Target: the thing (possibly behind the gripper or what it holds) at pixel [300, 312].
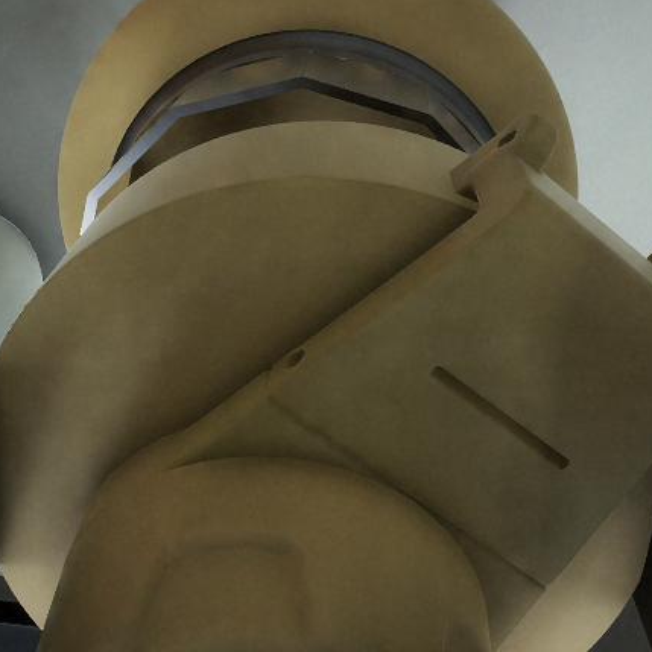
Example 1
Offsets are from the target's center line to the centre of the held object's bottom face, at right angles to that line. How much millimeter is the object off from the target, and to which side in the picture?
4.3 mm to the right

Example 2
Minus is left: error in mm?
4.3 mm

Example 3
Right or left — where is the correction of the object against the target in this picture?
Left

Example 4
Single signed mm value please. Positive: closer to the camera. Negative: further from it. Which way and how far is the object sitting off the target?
-4.0
